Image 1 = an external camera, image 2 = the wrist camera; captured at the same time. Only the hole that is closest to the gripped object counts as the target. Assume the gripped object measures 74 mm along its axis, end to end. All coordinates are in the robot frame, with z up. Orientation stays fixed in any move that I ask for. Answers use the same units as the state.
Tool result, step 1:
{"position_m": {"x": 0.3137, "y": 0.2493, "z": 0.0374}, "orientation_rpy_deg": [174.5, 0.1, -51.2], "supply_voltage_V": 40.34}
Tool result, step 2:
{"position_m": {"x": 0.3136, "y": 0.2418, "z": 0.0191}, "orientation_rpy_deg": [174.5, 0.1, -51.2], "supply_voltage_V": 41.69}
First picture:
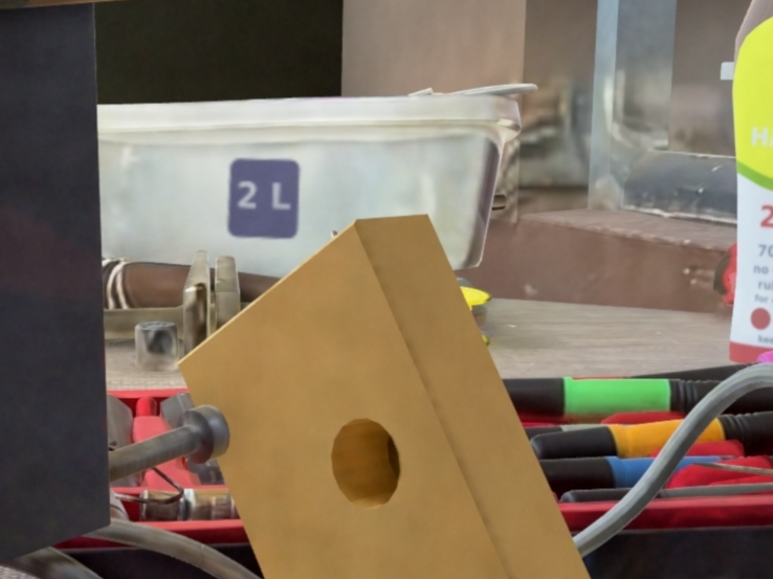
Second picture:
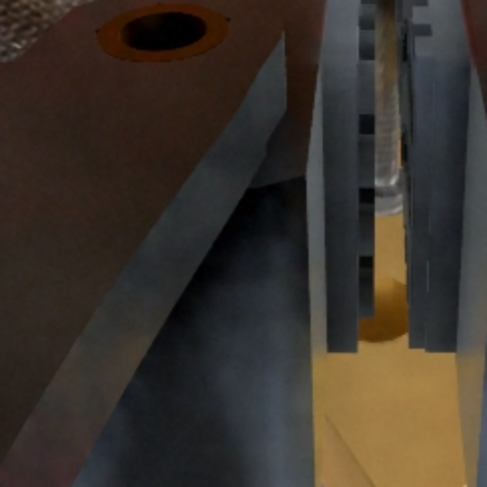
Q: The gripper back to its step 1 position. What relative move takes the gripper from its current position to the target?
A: {"x": 0.0001, "y": 0.0075, "z": 0.0183}
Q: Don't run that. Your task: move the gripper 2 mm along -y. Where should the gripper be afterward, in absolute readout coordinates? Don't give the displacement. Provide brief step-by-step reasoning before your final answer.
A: Now at {"x": 0.3136, "y": 0.2418, "z": 0.0191}
Move by {"x": 0.0000, "y": -0.0020, "z": 0.0000}
x: 0.3136 + 0.0000 = 0.3136
y: 0.2418 - 0.0020 = 0.2398
z: 0.0191 + 0.0000 = 0.0191
Final answer: {"x": 0.3136, "y": 0.2398, "z": 0.0191}
